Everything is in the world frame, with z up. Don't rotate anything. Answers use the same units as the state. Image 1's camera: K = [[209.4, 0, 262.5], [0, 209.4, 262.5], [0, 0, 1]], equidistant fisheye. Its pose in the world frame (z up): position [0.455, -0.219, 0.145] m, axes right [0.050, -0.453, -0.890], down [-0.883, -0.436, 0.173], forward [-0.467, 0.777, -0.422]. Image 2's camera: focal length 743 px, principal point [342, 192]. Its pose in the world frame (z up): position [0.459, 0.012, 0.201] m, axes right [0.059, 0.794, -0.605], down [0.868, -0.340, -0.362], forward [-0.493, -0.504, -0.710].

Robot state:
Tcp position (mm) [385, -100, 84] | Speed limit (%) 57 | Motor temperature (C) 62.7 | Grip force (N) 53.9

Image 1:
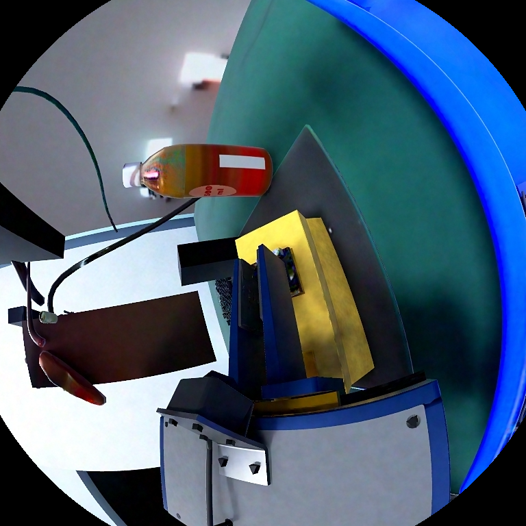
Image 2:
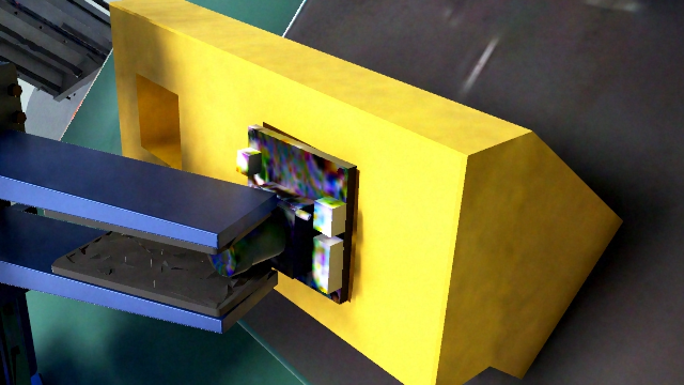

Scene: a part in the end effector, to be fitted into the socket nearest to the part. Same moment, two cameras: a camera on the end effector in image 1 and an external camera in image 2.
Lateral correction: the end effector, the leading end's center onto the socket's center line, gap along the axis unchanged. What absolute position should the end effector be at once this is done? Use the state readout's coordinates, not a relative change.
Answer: [385, -100, 84]
